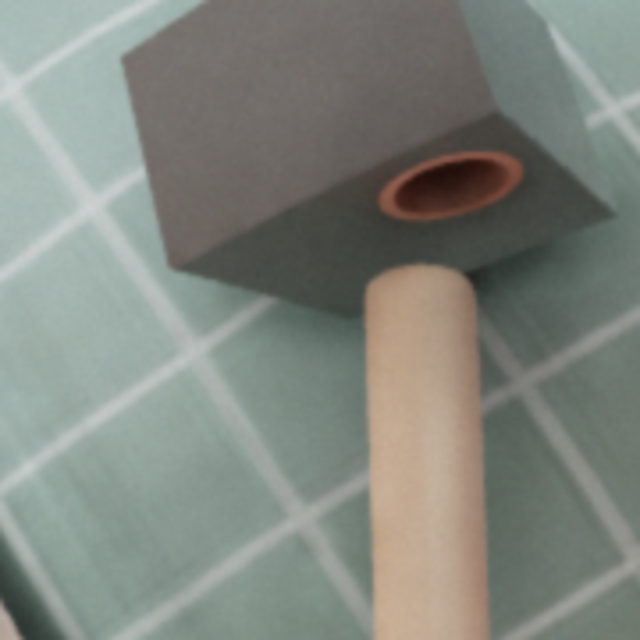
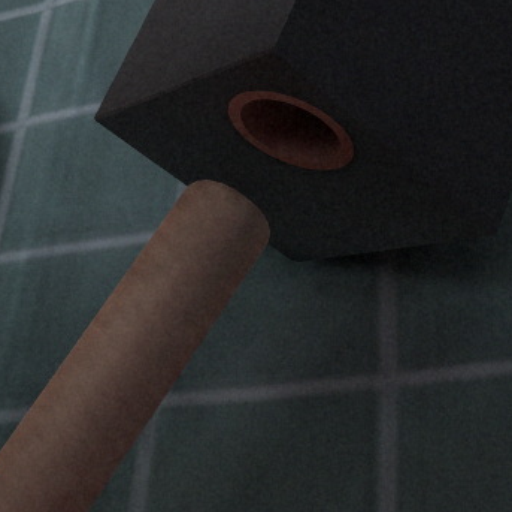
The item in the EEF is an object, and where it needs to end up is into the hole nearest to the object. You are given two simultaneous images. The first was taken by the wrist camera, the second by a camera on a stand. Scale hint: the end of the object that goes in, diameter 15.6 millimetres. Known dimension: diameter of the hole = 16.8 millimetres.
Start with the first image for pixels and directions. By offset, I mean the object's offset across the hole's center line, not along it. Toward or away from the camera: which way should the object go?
Toward the camera
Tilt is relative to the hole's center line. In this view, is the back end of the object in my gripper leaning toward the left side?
Yes
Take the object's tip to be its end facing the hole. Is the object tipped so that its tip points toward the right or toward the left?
Its tip points toward the right.
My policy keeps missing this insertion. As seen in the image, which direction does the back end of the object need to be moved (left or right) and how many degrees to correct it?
Right, 12 degrees
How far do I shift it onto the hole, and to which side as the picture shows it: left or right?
8.1 mm to the right
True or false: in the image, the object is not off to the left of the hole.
False
